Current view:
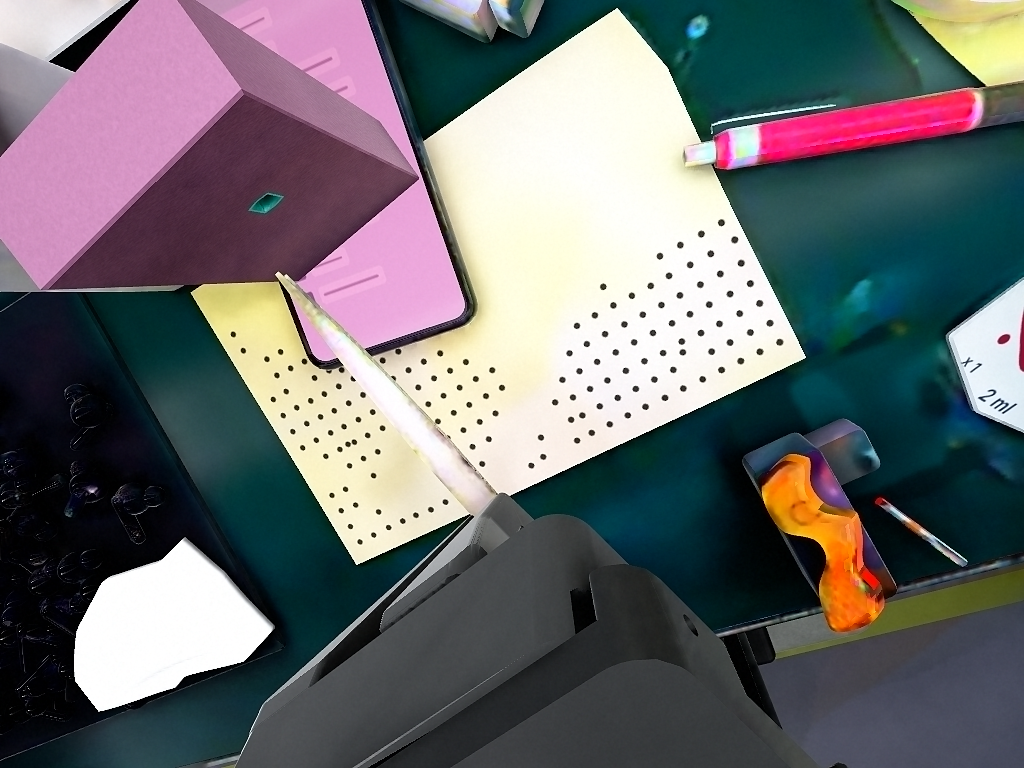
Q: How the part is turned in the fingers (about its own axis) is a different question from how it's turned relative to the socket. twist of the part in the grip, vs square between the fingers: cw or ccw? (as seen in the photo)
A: cw
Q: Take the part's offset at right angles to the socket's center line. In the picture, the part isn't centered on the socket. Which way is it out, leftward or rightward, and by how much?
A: Leftward, 8.3 mm
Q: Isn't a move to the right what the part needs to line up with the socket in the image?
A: Yes
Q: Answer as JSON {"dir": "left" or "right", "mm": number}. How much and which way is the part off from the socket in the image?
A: {"dir": "left", "mm": 8.3}
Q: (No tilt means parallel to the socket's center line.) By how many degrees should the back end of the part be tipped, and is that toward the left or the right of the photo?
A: 5°, toward the left.
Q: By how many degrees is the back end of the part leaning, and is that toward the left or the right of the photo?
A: 5°, toward the right.
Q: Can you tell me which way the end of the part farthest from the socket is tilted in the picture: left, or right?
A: Right
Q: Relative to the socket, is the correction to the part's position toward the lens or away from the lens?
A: Toward the lens
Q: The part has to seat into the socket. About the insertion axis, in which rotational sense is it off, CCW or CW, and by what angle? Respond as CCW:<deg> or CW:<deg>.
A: CW:12
